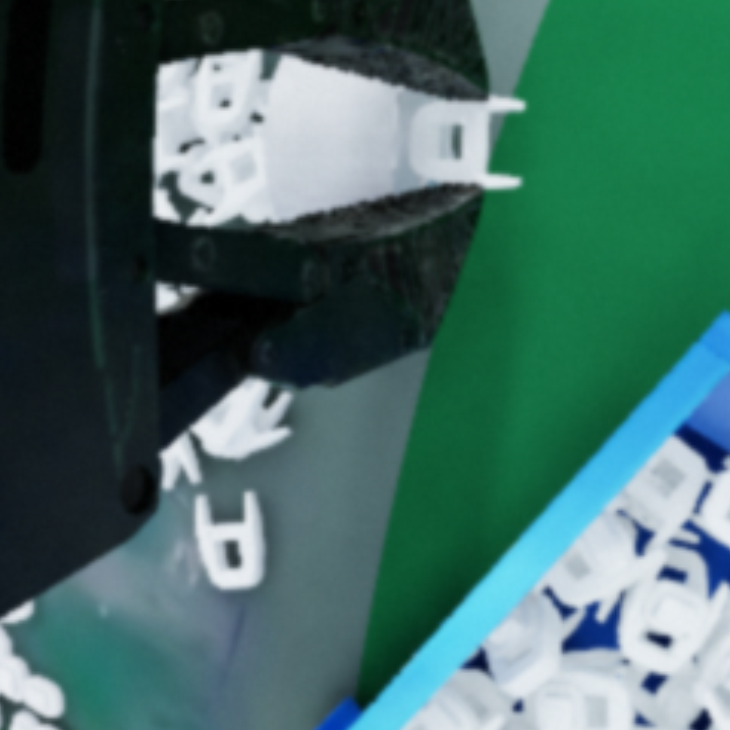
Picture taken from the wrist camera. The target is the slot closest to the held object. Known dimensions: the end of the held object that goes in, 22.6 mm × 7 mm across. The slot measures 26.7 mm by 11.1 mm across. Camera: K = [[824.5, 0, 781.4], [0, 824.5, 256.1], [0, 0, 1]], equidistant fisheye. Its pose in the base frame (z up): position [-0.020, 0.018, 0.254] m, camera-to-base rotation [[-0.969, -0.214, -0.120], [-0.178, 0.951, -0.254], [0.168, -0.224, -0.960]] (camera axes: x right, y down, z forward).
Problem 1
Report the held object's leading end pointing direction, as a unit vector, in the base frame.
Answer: [0.96, 0.08, -0.26]
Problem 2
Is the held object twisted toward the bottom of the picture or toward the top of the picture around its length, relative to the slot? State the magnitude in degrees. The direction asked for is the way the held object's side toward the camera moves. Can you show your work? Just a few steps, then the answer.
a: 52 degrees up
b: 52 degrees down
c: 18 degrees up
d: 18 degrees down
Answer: Across its leading end, its midline runs from (414, 169) to (417, 112)
Matched to the slot, that would run from (409, 167) to (421, 115)
So it's rolled about 18° toward the bottom of the picture
=> d
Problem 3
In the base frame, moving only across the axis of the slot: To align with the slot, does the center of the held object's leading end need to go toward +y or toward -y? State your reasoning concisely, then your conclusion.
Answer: Move toward the bottom of the picture ≈ -0.5 mm, along [-0.16, 0.92, -0.35]
Move away from the viewer ≈ 16.0 mm, along [0.06, -0.34, -0.94]
y: -0.5 × 0.92 + 16.0 × -0.34 = -5.9 mm
=> -y
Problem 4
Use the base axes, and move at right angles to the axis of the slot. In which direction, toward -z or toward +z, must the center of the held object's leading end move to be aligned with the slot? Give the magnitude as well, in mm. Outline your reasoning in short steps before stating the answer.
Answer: Move toward the bottom of the picture ≈ -0.5 mm, along [-0.16, 0.92, -0.35]
Move away from the viewer ≈ 16.0 mm, along [0.06, -0.34, -0.94]
z: -0.5 × -0.35 + 16.0 × -0.94 = -14.9 mm
=> -z, 14.9 mm
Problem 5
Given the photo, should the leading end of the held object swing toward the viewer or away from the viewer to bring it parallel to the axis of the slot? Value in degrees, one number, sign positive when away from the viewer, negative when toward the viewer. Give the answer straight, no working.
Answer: -16
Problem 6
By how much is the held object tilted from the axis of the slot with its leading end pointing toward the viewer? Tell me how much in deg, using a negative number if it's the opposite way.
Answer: -16
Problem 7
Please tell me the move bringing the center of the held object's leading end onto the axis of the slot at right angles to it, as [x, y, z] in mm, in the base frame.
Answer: [1.0, -5.9, -14.8]
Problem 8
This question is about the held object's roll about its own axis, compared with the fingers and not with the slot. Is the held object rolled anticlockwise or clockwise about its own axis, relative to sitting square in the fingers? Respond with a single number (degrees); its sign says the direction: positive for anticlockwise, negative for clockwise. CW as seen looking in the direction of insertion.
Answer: -2
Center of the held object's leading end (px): (415, 141)
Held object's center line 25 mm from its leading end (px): (499, 143)
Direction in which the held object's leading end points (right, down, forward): [-0.99, -0.07, 0.12]
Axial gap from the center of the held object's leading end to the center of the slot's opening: 1.3 mm
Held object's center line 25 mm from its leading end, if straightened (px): (508, 144)
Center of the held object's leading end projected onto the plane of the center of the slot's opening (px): (411, 141)
